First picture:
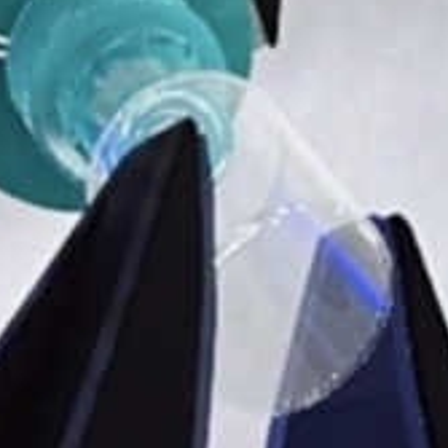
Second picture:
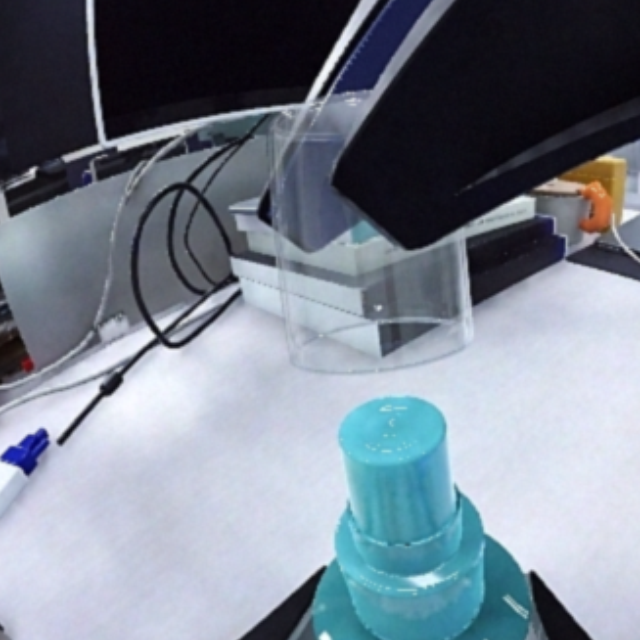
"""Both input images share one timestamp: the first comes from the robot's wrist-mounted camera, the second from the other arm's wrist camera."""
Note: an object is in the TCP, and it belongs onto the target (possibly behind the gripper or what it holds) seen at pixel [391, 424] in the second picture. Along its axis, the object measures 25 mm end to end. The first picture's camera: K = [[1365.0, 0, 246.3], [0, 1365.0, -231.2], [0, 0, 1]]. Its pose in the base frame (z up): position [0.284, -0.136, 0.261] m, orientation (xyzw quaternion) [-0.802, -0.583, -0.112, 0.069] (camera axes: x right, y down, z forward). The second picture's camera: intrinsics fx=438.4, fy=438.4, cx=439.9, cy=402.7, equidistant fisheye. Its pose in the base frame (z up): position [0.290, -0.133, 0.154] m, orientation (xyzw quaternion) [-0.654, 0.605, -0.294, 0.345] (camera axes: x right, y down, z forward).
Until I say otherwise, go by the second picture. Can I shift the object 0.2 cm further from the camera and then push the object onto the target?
No. Swing the object's rear end 12.5 degrees nearer to the camera, pivoting on its leading end. Then make that move, and push it straight on.
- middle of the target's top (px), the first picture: (170, 145)
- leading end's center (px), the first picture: (188, 169)
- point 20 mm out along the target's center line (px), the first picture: (214, 206)
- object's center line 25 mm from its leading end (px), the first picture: (290, 311)
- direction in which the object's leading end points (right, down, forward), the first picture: [-0.37, -0.20, 0.91]
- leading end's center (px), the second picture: (381, 343)
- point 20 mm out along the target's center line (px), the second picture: (374, 279)
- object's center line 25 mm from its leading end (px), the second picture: (358, 117)
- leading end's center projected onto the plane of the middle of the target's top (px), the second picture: (392, 433)
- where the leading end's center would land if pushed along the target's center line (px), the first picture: (161, 132)
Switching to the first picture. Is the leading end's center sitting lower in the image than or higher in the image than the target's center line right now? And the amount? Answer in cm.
higher, 0.1 cm
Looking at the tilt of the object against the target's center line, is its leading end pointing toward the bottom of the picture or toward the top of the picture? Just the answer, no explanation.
up
